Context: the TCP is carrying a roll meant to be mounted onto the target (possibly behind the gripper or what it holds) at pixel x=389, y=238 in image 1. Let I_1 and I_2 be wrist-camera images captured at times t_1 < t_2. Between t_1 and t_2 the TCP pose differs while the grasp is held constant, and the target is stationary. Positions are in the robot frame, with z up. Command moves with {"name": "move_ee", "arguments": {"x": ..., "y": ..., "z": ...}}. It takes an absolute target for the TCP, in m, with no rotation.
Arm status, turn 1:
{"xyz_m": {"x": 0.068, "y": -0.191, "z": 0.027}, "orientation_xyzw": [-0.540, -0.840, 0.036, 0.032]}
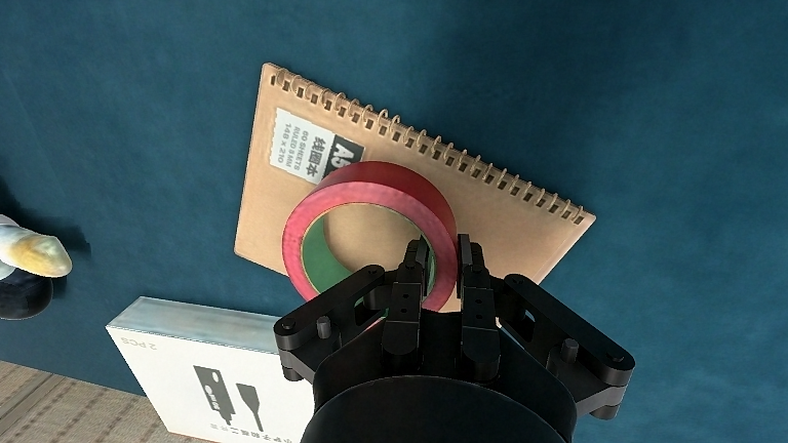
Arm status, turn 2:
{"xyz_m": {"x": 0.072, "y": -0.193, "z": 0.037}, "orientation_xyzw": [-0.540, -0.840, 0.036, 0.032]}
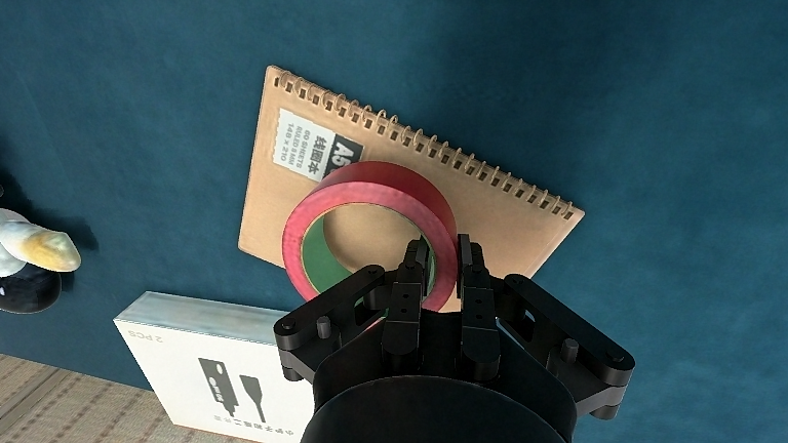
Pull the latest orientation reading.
[-0.540, -0.840, 0.036, 0.032]

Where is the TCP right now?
{"x": 0.072, "y": -0.193, "z": 0.037}

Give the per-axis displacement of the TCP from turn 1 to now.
{"x": 0.004, "y": -0.002, "z": 0.010}
